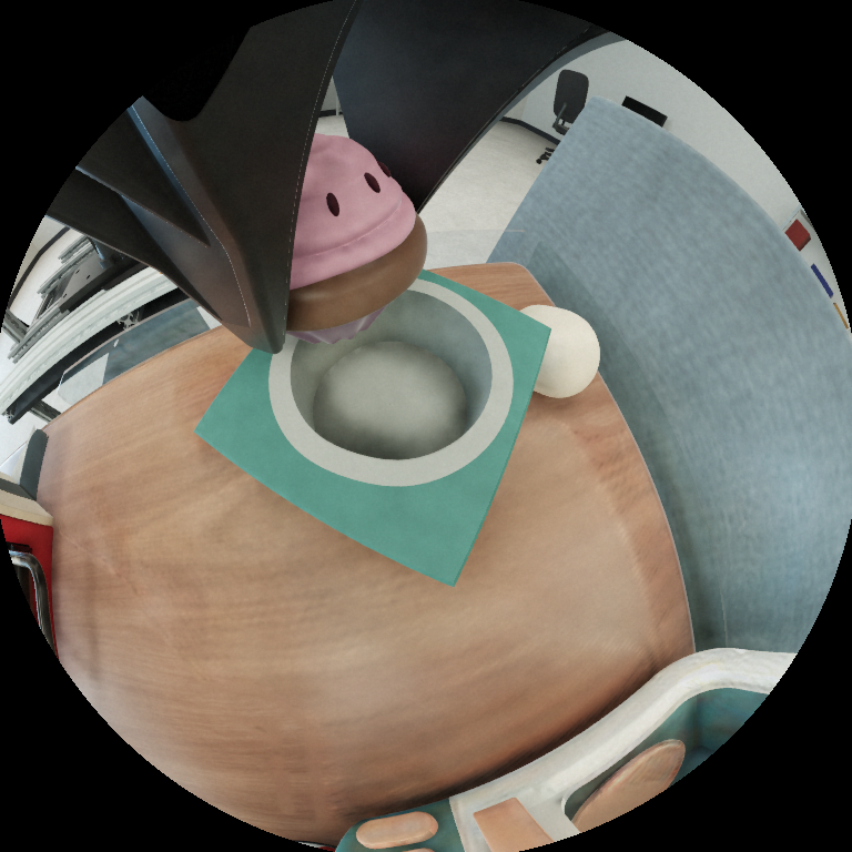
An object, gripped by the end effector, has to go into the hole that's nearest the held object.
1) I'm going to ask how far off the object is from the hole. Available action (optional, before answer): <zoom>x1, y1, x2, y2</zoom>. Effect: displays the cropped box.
<zoom>20, 0, 550, 530</zoom>
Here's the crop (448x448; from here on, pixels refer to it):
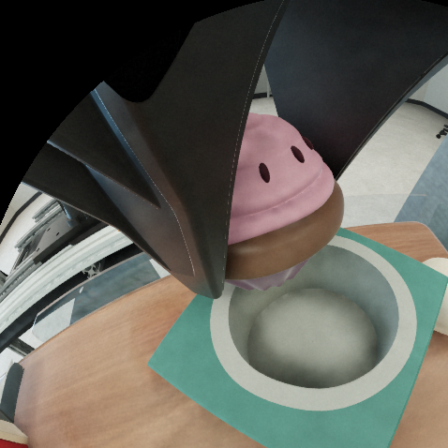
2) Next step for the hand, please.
Tilt the object's top 3° right, pivoting on its bottom. Move the object 15 mm right and 18 mm towards the camera. Then guide it straight in.
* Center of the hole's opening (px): (313, 303)
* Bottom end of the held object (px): (265, 262)
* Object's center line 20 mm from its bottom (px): (255, 218)
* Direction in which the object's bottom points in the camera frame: [-0.07, 0.37, 0.93]
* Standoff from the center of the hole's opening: 3 mm
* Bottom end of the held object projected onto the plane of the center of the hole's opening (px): (266, 267)
